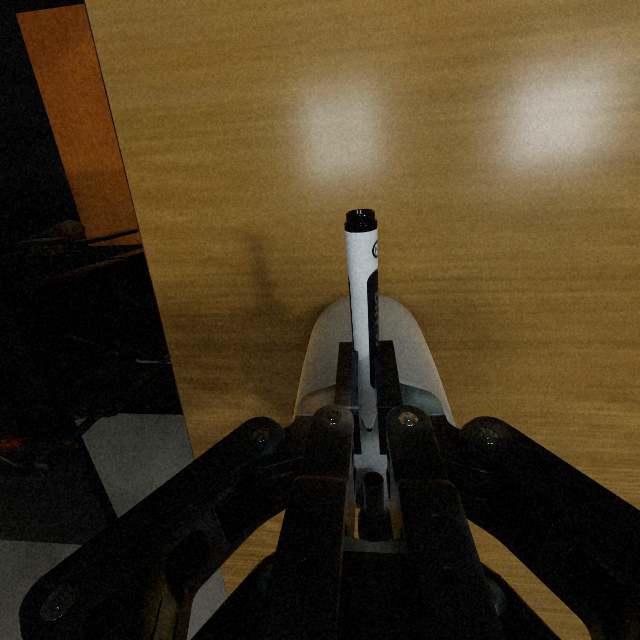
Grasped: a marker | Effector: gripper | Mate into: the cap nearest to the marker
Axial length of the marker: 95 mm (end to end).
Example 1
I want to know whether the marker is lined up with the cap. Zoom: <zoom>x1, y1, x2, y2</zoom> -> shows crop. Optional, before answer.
<zoom>260, 370, 420, 530</zoom>
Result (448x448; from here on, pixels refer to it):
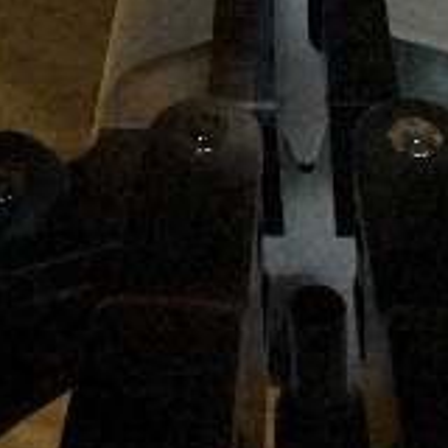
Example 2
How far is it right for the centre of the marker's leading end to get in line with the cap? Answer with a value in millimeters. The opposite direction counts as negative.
0.4
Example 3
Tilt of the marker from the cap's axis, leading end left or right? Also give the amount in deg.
left, 1 deg
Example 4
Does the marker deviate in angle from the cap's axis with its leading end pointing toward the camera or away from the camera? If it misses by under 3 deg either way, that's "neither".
away
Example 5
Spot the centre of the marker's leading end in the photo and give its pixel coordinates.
[306, 174]
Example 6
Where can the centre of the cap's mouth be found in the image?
[316, 305]
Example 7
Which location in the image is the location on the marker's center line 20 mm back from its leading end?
[302, 77]
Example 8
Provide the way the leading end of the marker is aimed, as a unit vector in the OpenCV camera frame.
[0.10, 0.88, 0.47]
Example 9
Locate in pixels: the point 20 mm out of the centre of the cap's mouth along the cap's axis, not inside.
[311, 211]
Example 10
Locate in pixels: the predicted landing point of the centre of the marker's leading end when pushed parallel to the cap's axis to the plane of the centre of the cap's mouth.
[314, 305]
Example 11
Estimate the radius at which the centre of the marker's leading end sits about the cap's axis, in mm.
0.4 mm
